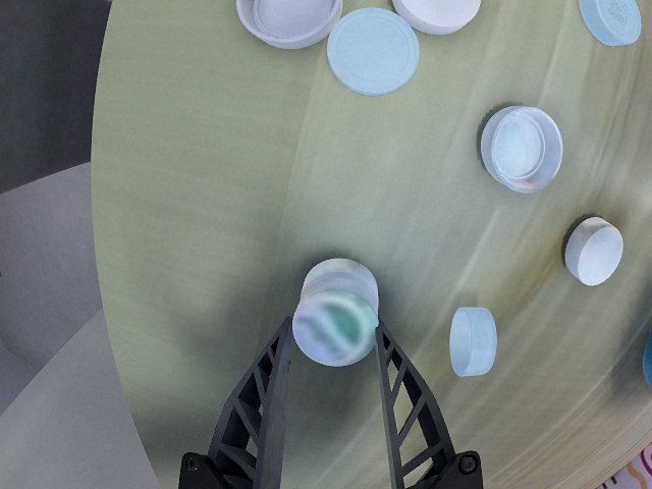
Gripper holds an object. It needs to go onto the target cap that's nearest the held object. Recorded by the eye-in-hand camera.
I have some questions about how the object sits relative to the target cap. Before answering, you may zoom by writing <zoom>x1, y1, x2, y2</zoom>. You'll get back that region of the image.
<zoom>270, 230, 400, 360</zoom>
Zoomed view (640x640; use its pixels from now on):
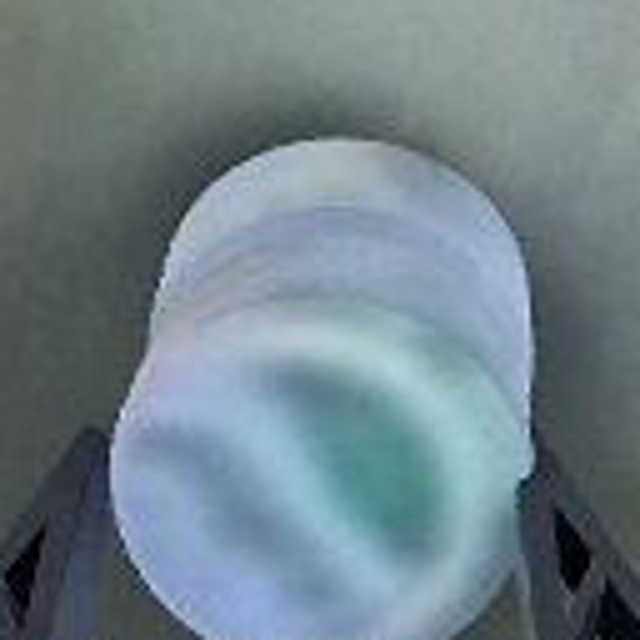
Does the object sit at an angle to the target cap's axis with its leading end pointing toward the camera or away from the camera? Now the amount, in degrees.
away, 12°
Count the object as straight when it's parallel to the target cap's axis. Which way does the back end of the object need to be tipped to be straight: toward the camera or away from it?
The back end needs to be tipped away from the camera.
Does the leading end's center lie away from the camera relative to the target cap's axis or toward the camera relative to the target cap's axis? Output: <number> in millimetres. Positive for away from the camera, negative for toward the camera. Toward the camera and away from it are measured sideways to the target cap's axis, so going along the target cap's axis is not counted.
-0.3
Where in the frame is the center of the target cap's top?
(337, 378)
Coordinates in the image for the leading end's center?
(332, 419)
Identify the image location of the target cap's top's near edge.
(354, 207)
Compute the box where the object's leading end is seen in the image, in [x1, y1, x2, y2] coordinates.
[140, 232, 528, 588]
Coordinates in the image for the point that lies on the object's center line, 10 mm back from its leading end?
(324, 471)
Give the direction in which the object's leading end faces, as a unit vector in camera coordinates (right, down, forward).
[0.10, -0.20, 0.97]
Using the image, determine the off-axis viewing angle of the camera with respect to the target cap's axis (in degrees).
35°
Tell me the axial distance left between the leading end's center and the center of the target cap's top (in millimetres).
6.5 mm
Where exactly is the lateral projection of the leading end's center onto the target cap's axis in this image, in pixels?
(333, 422)
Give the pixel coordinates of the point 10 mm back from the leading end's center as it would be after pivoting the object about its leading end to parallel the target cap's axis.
(325, 494)
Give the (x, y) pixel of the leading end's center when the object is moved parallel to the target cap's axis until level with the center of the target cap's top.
(337, 375)
